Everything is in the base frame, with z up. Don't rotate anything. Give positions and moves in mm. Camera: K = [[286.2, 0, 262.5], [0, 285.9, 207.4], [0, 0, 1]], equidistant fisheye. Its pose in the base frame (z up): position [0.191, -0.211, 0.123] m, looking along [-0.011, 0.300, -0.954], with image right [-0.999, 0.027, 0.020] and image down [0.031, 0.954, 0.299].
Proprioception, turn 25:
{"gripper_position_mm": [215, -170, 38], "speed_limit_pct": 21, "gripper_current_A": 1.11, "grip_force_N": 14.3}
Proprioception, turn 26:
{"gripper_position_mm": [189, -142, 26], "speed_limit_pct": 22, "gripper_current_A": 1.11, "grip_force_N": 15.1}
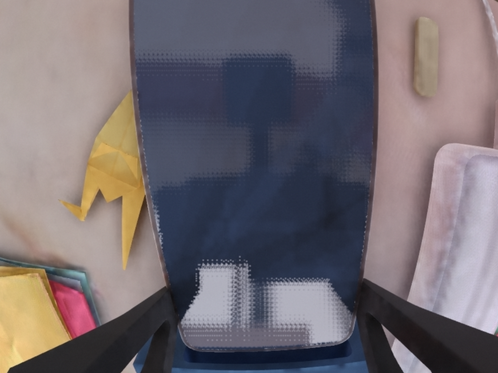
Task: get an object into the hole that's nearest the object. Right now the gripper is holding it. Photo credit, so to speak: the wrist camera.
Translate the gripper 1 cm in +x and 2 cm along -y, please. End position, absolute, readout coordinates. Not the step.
[199, -162, 26]
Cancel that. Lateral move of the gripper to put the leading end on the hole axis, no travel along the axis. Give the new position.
[189, -142, 28]
